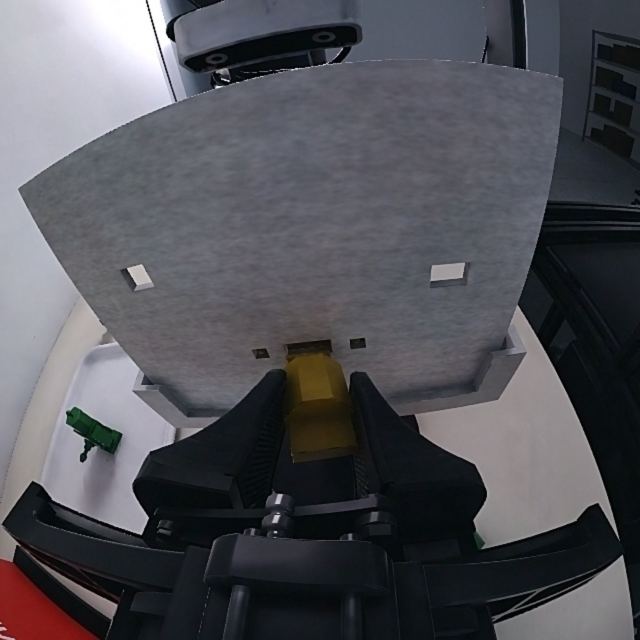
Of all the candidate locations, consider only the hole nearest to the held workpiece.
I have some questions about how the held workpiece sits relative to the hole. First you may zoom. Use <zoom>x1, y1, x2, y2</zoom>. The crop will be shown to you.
<zoom>200, 280, 390, 470</zoom>
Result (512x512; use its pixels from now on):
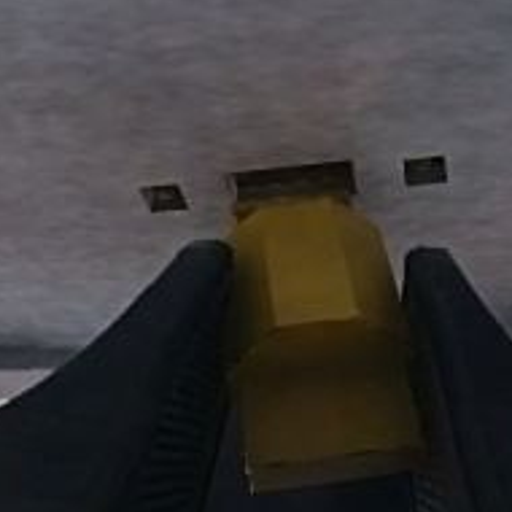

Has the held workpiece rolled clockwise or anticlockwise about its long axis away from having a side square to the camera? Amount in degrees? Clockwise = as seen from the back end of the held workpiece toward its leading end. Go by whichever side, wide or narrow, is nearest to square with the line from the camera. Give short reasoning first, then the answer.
Across its leading end, its midline runs from (231, 214) to (349, 200)
Square to the camera, that would run from (232, 217) to (349, 197)
So it's rolled about 4° clockwise
Answer: 4° clockwise

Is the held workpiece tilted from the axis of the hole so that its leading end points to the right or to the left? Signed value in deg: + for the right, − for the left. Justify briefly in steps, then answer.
Leading end at (290, 207)
50 mm back along its center line: (334, 453)
If it were straight, that would be at (287, 494)
The difference has a component of 45.0 px to the right
At about 7.68 px/mm, that's 45.0 / 7.68 = 5.9 mm
Its back end leans asin(5.9 / 50) = 7° that way, so its leading end points to the left
Answer: -7

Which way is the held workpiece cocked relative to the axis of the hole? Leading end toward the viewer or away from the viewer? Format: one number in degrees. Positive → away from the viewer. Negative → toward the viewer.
14

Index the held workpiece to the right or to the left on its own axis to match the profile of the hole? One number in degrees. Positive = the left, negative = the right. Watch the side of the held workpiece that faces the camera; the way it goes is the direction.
7

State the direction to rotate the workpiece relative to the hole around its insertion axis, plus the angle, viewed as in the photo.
counterclockwise, 7°

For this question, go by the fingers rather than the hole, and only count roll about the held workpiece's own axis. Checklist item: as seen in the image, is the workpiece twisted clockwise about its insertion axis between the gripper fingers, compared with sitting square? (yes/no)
No

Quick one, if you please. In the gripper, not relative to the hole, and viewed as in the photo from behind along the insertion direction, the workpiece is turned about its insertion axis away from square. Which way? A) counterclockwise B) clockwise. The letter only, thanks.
A

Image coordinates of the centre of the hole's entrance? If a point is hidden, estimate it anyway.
(291, 185)

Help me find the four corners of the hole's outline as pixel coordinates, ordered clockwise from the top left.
(224, 176), (350, 162), (357, 195), (236, 207)

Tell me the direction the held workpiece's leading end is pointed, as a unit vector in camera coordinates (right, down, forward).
[-0.14, -0.53, 0.84]

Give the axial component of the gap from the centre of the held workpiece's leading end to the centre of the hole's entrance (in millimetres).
4.7
